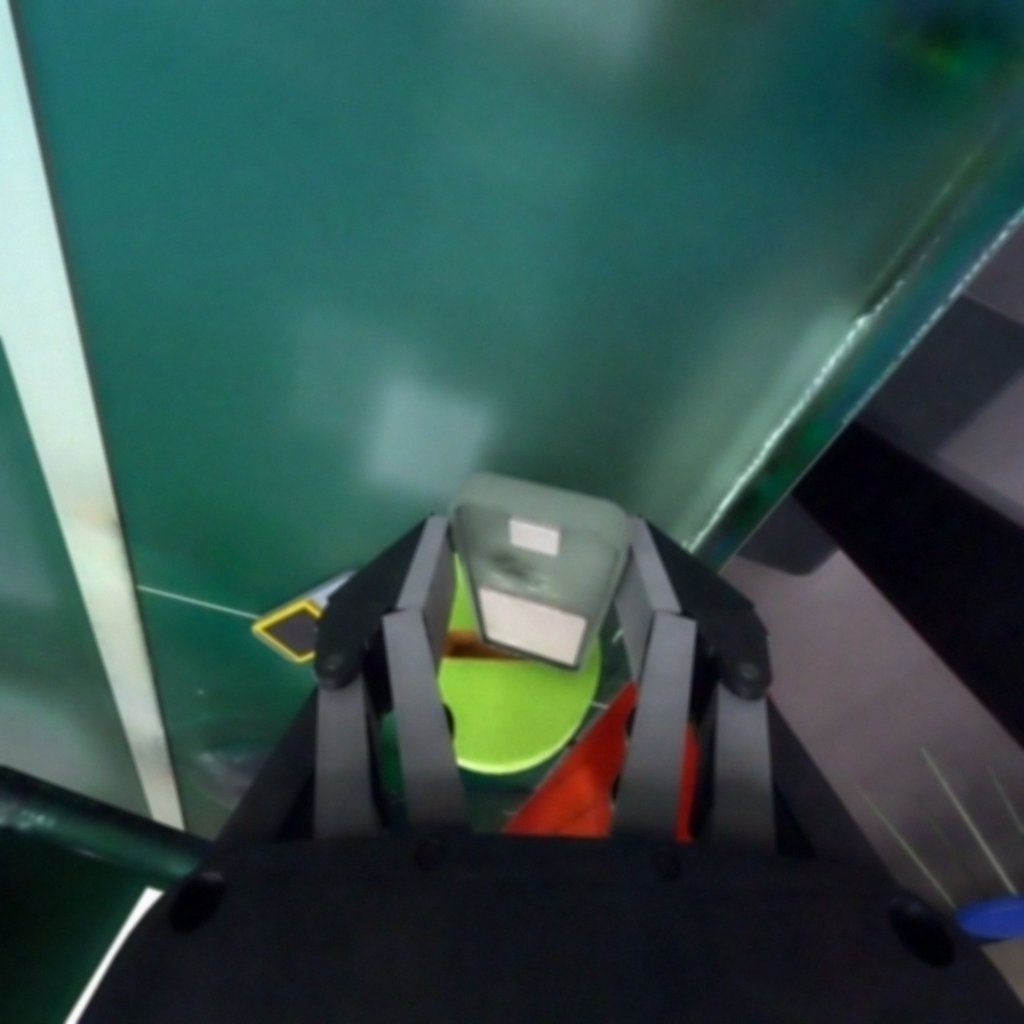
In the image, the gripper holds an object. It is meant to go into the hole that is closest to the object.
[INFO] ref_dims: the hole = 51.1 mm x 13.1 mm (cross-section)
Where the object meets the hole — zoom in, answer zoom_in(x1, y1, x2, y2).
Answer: zoom_in(380, 480, 680, 780)
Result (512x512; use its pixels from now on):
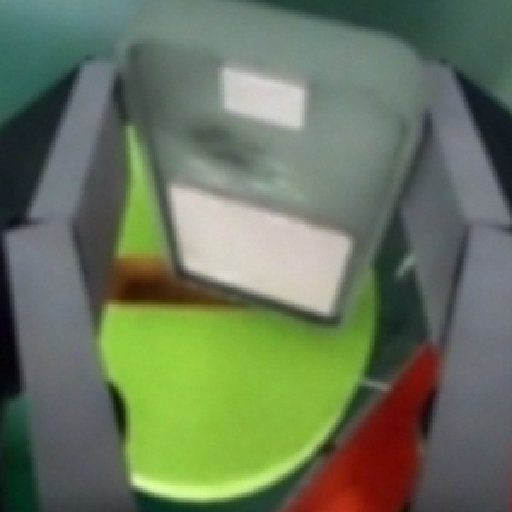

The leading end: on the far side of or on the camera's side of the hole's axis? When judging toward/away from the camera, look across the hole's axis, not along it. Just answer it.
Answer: Camera's side

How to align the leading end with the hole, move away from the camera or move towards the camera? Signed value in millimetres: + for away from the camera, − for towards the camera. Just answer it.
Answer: +3.9

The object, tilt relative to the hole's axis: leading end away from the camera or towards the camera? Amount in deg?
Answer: 0°

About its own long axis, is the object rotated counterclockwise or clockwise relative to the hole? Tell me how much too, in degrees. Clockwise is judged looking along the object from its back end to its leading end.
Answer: 16° clockwise

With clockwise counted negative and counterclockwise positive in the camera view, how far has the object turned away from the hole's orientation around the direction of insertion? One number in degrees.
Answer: -16°

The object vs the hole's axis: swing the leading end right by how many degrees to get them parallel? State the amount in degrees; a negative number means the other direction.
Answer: 0

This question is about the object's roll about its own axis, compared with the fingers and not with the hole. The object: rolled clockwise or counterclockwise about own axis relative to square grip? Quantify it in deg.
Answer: 17° clockwise

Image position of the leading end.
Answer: (260, 288)

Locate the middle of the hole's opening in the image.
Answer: (198, 282)

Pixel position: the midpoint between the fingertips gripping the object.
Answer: (263, 117)

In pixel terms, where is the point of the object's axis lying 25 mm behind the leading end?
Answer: (262, 253)

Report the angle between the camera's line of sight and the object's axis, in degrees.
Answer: 19

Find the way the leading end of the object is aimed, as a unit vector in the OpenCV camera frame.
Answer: [0.02, 0.60, 0.80]

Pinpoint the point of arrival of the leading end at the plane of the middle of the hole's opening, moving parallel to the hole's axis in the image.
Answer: (260, 293)

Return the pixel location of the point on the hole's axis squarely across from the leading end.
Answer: (197, 277)
